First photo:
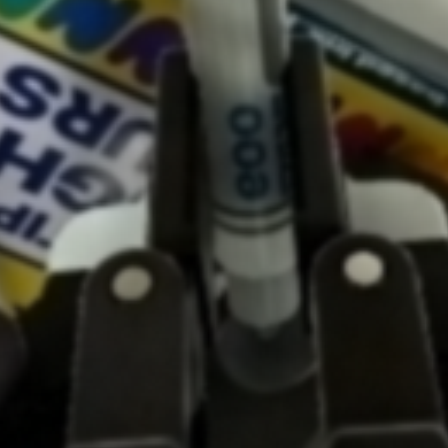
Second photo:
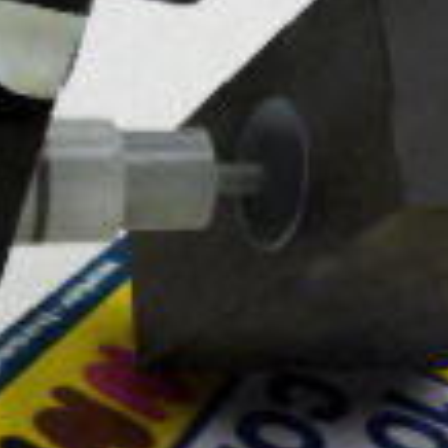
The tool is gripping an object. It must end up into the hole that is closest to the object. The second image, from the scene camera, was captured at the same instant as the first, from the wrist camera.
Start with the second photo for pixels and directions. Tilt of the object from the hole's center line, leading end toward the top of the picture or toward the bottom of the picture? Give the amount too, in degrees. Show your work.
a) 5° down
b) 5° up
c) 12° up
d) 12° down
Leading end at (265, 177)
20 mm back along its center line: (99, 180)
If it were straight, that would be at (107, 167)
The difference has a component of 14.3 px toward the bottom of the picture
At about 8.83 px/mm, that's 14.3 / 8.83 = 1.6 mm
Its tail end leans asin(1.6 / 20) = 5° that way, so its leading end points toward the top of the picture
Final answer: b
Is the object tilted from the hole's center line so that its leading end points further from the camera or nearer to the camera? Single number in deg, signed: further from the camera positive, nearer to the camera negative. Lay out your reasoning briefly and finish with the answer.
If it were straight, the object would be seen about 62° from end-on
It's seen about 71° from end-on
Its tail end leans 71 - 62 = 9° further from the camera, so its leading end points nearer to the camera
Final answer: -9
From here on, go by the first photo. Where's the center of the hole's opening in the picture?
(271, 340)
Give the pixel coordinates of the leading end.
(268, 335)
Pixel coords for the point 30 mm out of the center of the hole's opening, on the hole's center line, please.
(235, 213)
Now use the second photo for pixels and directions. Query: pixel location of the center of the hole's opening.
(270, 173)
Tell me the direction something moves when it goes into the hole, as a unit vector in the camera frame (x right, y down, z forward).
[0.85, 0.08, 0.52]
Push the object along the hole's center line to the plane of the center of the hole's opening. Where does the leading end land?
(270, 178)
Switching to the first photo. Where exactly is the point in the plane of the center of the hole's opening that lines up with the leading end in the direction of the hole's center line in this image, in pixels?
(268, 338)
